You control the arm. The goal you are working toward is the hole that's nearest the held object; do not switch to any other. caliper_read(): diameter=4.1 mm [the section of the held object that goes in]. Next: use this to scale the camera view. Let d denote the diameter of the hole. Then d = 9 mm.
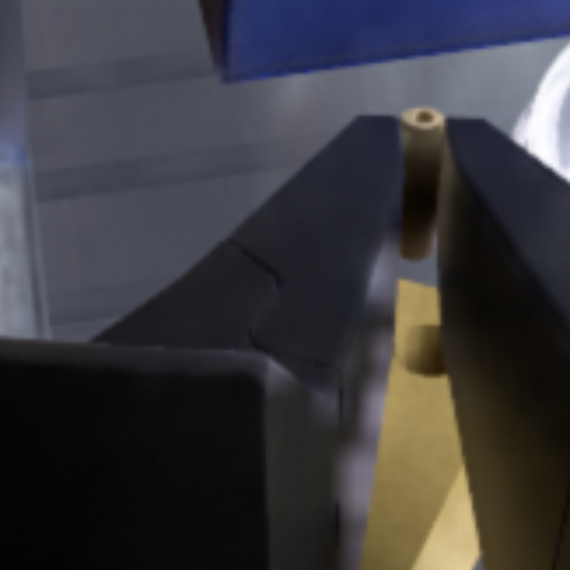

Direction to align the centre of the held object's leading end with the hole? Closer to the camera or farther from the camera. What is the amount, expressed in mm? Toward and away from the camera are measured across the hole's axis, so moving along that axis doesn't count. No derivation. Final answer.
Farther, 5.8 mm
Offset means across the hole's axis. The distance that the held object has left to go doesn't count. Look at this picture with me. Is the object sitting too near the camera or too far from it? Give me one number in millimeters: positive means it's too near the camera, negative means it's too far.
+5.8 mm
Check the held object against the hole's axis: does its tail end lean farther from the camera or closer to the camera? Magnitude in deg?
Closer, 1 degree
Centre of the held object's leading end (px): [413, 250]
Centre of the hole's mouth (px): [431, 349]
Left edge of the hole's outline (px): [390, 347]
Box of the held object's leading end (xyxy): [393, 237, 434, 262]
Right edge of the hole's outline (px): [471, 352]
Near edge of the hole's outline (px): [429, 377]
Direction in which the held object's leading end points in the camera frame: [-0.04, 0.89, 0.46]
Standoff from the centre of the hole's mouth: 18.2 mm
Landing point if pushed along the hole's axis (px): [406, 382]
